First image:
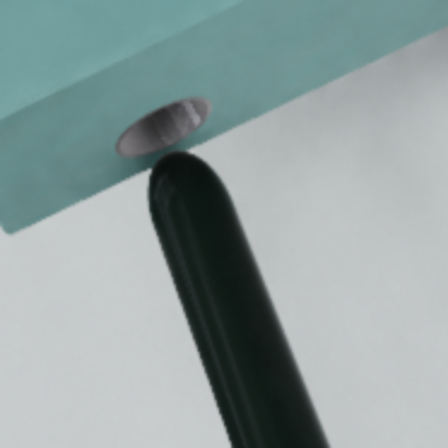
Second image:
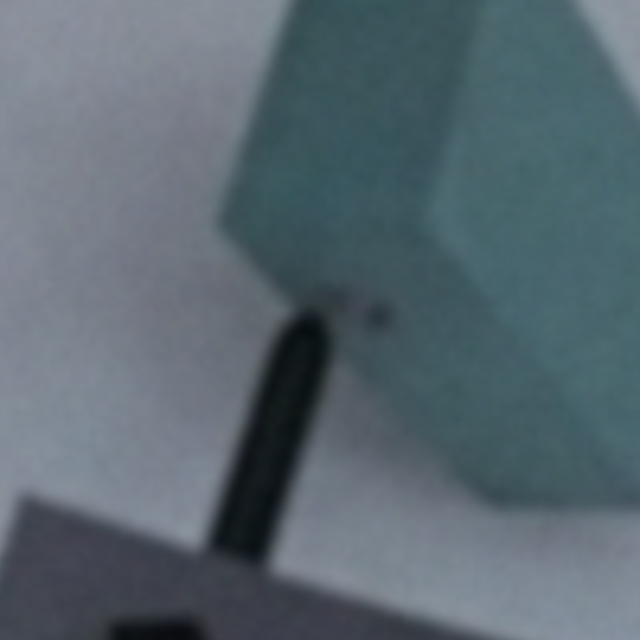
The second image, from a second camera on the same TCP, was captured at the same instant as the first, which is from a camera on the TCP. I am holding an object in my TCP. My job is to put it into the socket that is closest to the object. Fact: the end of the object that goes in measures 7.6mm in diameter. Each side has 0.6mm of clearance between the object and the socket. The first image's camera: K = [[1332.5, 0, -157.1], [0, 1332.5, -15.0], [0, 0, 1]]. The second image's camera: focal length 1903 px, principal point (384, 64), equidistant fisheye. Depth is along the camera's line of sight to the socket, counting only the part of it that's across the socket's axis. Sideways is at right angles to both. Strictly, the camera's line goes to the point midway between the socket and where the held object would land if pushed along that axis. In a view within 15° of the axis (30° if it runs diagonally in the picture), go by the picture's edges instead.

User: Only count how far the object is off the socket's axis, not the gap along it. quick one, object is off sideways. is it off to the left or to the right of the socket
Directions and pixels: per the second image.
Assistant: to the left

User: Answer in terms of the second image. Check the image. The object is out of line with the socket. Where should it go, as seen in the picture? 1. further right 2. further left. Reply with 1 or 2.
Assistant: 1

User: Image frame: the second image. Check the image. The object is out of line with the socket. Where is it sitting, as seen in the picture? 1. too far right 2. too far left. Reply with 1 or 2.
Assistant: 2

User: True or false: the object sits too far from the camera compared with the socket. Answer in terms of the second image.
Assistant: True

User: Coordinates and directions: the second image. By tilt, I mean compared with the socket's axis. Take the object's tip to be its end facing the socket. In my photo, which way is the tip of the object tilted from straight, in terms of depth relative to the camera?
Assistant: Away from the camera

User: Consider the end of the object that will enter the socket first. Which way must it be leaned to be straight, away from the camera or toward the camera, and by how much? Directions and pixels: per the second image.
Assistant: Toward the camera, 9°

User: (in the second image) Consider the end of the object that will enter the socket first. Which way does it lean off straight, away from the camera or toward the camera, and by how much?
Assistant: Away from the camera, 9°
